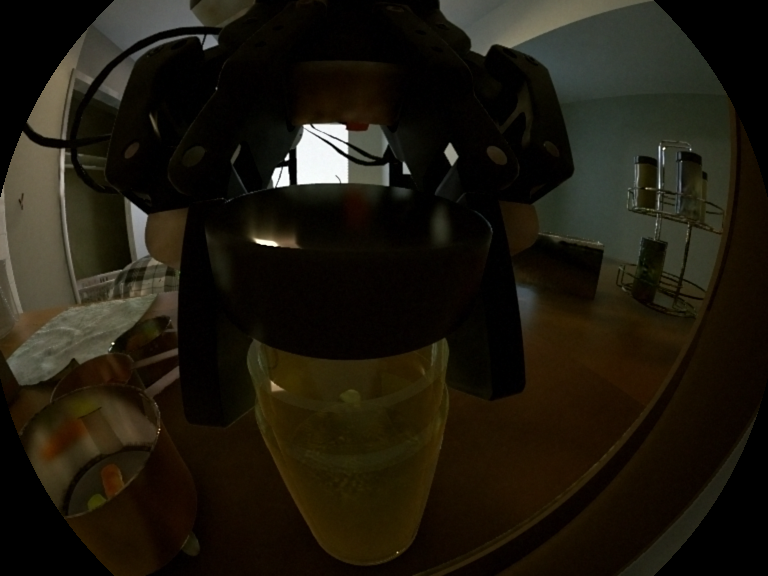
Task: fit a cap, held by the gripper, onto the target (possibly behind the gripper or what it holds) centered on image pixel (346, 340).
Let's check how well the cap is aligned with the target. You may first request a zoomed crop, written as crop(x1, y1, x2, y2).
crop(100, 20, 530, 450)
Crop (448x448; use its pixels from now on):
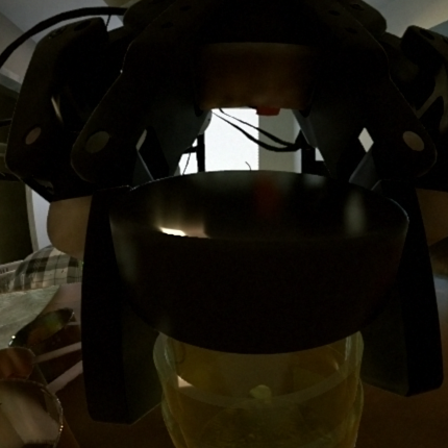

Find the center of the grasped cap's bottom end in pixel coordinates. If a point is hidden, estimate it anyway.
(257, 260)

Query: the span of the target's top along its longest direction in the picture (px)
211

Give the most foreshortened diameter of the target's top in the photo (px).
112

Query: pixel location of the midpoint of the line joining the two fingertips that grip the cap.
(270, 415)

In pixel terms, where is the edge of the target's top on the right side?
(357, 326)

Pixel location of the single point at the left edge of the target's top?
(156, 337)

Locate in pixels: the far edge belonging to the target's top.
(255, 294)

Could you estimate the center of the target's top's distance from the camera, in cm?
5.2 cm

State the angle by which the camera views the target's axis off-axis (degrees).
59.9

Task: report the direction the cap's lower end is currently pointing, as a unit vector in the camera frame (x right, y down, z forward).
[-0.08, 0.87, 0.49]

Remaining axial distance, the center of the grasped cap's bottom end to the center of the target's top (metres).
0.014 m

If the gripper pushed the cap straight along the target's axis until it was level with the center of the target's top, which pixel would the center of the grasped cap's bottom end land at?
(261, 333)

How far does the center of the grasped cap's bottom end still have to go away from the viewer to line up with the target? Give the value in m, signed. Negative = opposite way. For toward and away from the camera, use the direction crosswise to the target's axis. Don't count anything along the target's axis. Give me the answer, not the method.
0.000

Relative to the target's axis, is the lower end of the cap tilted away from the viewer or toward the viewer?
Away

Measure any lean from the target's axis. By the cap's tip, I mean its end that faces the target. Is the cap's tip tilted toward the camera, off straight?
No.

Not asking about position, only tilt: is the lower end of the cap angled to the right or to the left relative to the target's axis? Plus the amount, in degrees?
3.0 degrees left

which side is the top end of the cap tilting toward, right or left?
right
